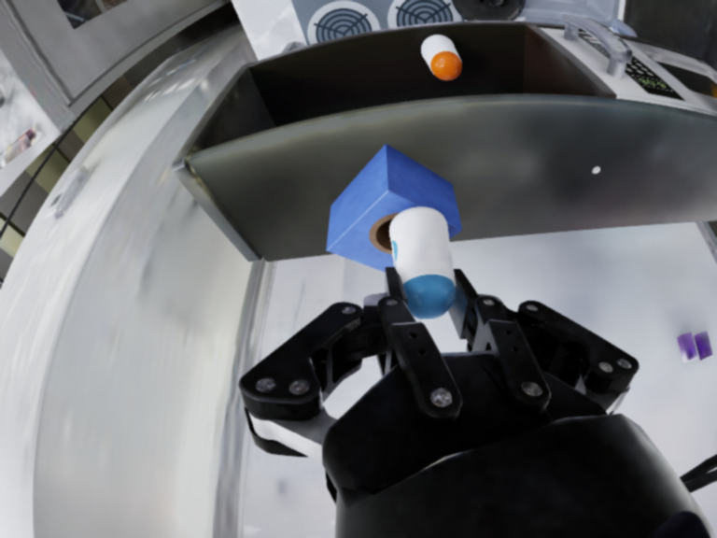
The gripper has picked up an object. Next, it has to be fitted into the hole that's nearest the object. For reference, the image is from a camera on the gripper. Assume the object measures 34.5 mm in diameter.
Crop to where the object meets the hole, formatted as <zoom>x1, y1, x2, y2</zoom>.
<zoom>330, 130, 560, 360</zoom>
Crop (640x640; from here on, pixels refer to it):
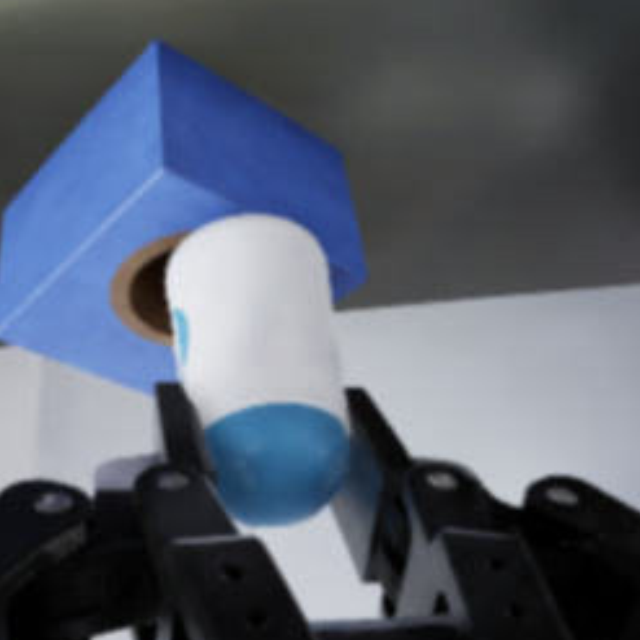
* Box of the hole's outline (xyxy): [128, 242, 288, 340]
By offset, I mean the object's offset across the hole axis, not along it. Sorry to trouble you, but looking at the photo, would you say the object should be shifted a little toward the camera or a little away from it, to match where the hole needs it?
away
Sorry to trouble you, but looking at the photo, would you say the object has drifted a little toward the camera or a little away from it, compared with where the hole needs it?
toward
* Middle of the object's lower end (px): [245, 267]
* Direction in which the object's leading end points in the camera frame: [0.02, -0.80, 0.61]
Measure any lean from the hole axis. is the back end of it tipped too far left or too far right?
right
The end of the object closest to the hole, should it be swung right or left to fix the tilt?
It should be swung right.
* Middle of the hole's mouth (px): [208, 294]
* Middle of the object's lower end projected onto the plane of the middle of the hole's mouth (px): [243, 254]
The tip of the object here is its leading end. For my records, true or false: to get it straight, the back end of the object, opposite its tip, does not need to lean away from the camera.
False
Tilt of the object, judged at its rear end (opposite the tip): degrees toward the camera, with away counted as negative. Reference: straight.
6°
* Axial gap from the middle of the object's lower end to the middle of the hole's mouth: 4 mm
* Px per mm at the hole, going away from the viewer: 2.7
